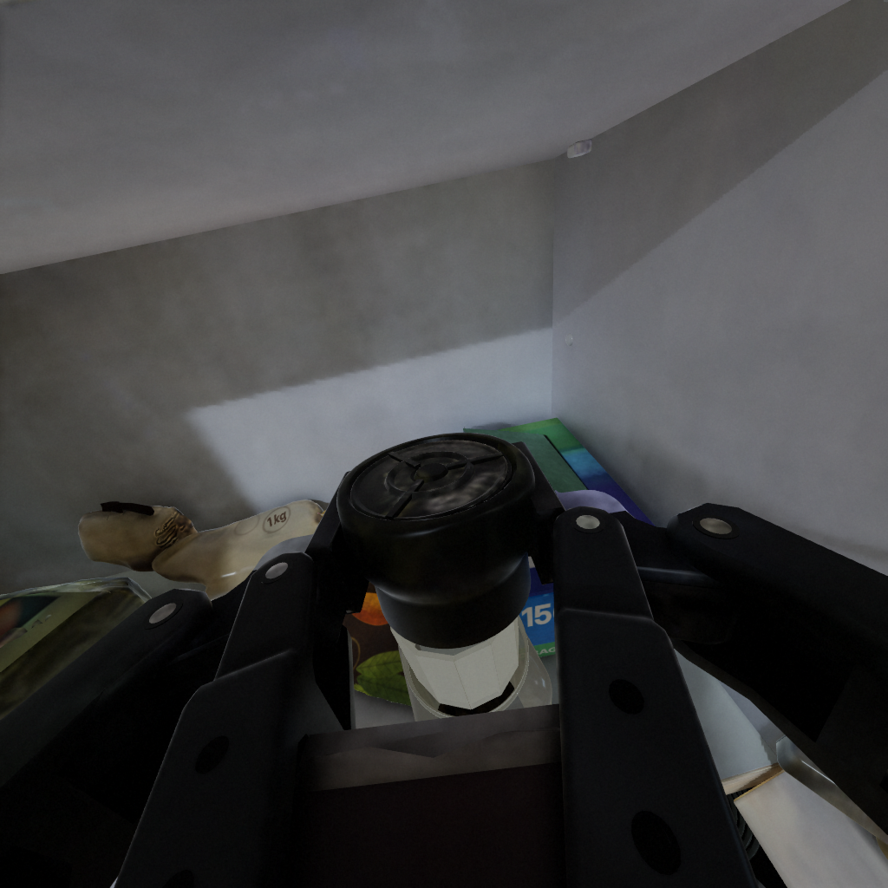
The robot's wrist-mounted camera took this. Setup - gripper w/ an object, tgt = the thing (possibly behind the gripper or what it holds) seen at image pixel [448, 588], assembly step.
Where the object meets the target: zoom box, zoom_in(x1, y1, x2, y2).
zoom_in(250, 360, 600, 710)
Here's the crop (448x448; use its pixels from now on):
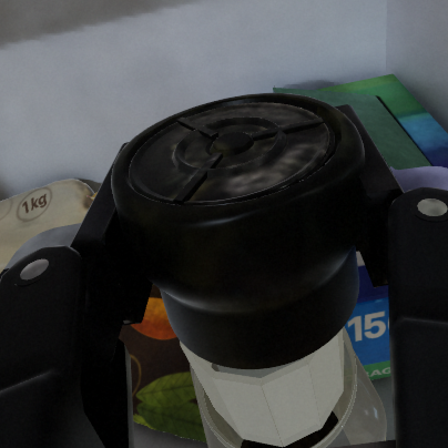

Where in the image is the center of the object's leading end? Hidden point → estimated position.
(260, 278)

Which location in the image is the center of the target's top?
(254, 291)

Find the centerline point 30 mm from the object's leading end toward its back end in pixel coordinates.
(237, 176)

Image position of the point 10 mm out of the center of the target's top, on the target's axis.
(247, 267)

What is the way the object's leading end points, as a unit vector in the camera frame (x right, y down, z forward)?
[0.18, 0.91, 0.38]

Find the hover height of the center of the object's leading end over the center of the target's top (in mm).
4.3 mm

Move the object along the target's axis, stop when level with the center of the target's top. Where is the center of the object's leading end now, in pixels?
(263, 288)

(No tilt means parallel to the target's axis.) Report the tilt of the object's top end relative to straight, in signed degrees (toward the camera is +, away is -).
-10.3°

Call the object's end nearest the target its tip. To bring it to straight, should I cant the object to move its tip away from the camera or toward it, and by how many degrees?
Tip away from the camera, 10.3°

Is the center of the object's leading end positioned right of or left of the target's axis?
right

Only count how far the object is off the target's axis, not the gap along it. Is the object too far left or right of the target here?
right

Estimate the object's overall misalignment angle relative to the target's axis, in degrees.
10.5 degrees
